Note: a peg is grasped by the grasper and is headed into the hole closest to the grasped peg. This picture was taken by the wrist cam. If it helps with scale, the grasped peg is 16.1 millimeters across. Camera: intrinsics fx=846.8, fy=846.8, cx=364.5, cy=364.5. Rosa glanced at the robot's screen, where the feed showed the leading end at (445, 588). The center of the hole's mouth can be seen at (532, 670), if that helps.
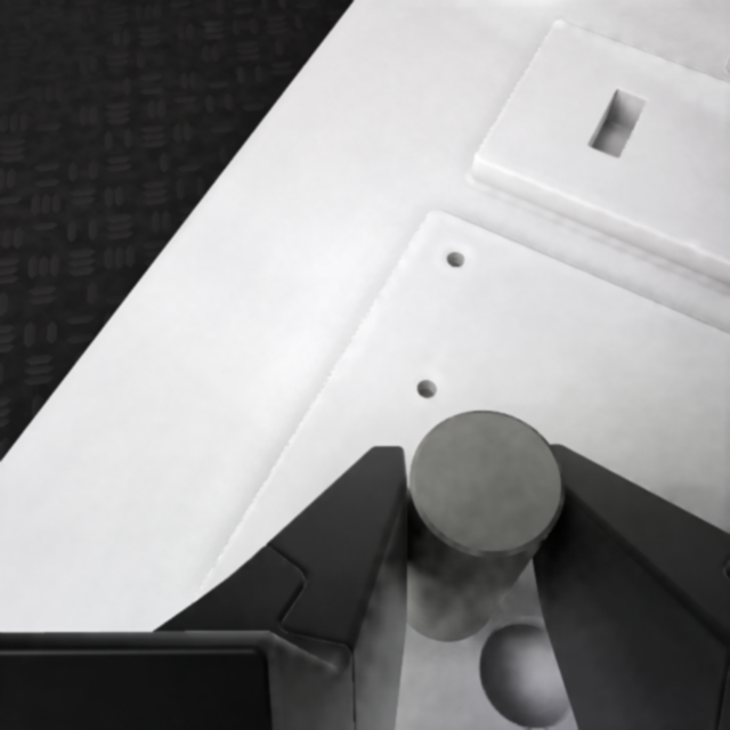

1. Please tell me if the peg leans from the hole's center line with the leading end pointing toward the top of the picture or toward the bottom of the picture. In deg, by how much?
Down, 1°
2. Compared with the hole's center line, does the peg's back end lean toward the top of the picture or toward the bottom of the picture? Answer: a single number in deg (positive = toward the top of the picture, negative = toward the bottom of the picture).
1
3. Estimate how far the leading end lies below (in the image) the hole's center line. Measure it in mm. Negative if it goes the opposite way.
-10.6
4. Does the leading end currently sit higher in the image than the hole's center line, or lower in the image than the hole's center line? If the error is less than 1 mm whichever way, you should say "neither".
Higher
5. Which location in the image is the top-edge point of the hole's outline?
(528, 616)
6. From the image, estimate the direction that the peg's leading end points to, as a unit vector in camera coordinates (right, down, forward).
[0.00, 0.46, 0.89]
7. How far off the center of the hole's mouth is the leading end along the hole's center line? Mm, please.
Hard to tell from nearly end-on: roughly 4 to 20 mm. A side view would settle it.
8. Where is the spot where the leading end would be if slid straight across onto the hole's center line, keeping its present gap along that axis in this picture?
(549, 660)
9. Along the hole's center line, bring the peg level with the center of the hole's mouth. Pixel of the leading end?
(437, 604)
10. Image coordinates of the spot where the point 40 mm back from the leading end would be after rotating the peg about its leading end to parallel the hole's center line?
(483, 513)
